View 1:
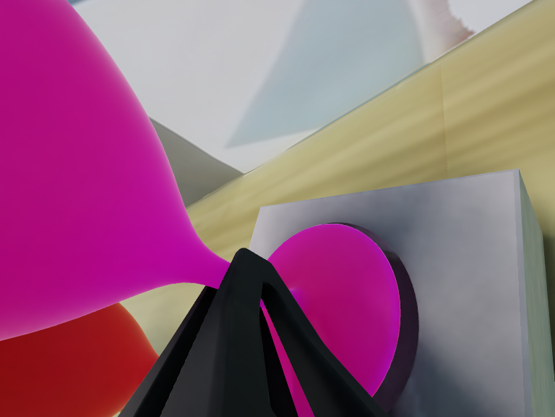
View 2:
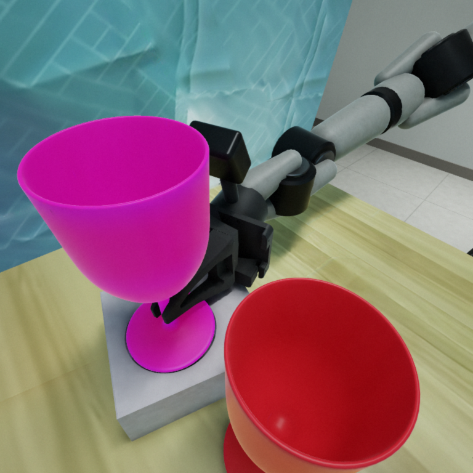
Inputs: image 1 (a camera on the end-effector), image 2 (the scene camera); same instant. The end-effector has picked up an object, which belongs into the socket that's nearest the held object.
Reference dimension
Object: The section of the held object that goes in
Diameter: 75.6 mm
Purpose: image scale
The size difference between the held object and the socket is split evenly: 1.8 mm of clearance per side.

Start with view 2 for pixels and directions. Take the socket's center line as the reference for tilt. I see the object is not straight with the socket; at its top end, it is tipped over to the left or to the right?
It is tipped to the left.

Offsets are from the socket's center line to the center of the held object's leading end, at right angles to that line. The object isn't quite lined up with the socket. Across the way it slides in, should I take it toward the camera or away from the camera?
away

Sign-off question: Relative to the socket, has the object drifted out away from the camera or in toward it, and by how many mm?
In toward the camera, 1.6 mm

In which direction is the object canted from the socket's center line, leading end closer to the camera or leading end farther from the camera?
Farther

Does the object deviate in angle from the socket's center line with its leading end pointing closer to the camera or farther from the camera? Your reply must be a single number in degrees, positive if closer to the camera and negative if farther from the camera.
-3

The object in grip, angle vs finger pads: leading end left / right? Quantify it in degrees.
0 degrees
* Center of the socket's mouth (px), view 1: (314, 315)
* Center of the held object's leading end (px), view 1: (307, 312)
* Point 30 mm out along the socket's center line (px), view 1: (261, 296)
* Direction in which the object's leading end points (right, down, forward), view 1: [0.69, 0.47, 0.56]
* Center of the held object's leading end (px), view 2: (171, 327)
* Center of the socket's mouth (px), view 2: (171, 327)
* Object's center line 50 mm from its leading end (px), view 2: (162, 295)
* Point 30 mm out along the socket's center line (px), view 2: (168, 308)
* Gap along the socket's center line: 2.8 mm
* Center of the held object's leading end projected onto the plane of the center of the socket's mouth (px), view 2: (172, 329)
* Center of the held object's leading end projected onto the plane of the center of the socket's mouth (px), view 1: (311, 313)

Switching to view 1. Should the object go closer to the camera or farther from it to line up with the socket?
Closer

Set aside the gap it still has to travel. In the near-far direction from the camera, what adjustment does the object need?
Move it nearer the camera.
